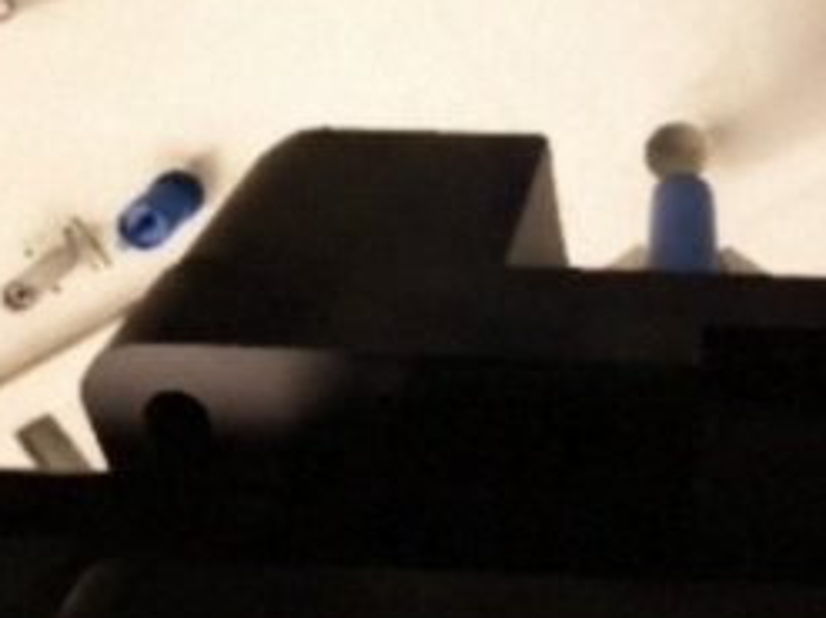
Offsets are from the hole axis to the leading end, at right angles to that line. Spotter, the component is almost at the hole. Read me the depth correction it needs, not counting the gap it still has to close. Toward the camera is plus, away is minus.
+5 mm

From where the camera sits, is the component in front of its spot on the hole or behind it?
behind

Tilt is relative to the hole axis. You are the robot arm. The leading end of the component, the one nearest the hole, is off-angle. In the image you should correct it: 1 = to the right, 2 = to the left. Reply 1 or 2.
2
